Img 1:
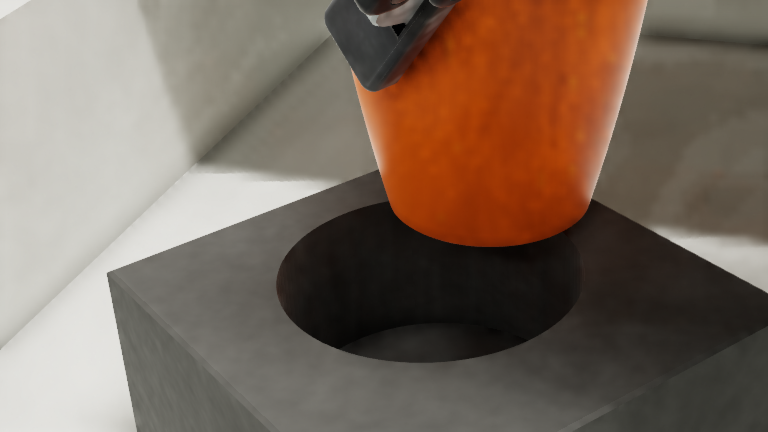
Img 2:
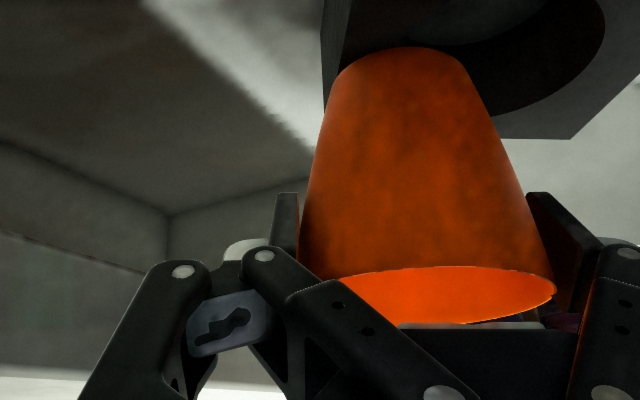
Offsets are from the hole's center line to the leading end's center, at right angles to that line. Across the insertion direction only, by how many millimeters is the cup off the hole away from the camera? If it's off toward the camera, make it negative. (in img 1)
+29.7 mm
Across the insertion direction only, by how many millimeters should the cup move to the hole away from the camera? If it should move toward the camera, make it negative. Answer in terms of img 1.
-29.7 mm
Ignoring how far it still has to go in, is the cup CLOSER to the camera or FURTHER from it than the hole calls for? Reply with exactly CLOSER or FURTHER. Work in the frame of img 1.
FURTHER
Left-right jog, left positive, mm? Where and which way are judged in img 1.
15.1 mm
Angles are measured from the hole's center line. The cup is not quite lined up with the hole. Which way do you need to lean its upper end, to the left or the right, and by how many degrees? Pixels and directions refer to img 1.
To the left, 2°
